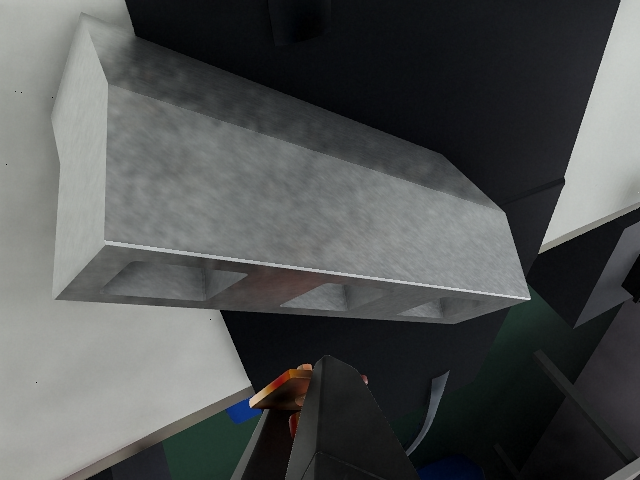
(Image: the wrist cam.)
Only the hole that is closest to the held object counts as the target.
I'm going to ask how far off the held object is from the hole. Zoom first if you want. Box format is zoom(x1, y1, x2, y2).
zoom(90, 110, 460, 480)
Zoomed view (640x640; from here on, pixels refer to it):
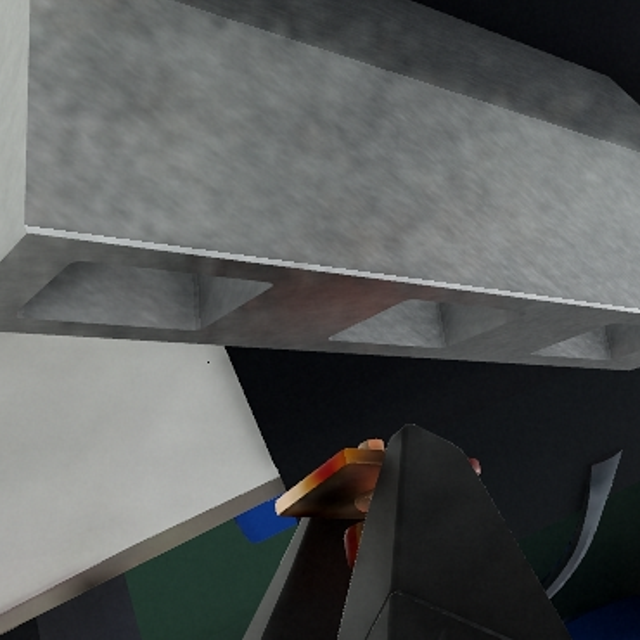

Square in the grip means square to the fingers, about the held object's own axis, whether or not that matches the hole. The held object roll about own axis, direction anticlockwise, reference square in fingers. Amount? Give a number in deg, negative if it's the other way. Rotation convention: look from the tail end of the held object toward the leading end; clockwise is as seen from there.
1

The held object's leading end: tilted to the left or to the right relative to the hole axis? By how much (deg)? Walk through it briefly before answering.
Leading end at (370, 444)
10 mm back along its center line: (383, 508)
If it were straight, that would be at (379, 512)
The difference has a component of 4.9 px to the right
At about 6.77 px/mm, that's 4.9 / 6.77 = 0.7 mm
Its tail end leans asin(0.7 / 10) = 4° that way, so its leading end points to the left
Answer: Left, 4°

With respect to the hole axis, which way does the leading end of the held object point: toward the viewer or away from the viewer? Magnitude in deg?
Away, 13°

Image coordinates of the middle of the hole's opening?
(428, 326)

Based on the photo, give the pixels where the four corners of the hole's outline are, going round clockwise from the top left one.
(324, 339), (408, 298), (530, 312), (444, 348)

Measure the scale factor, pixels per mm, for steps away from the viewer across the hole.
1.6

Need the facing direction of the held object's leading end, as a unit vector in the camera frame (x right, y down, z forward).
[-0.20, -0.79, 0.57]

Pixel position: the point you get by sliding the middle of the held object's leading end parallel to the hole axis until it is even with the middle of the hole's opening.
(357, 336)
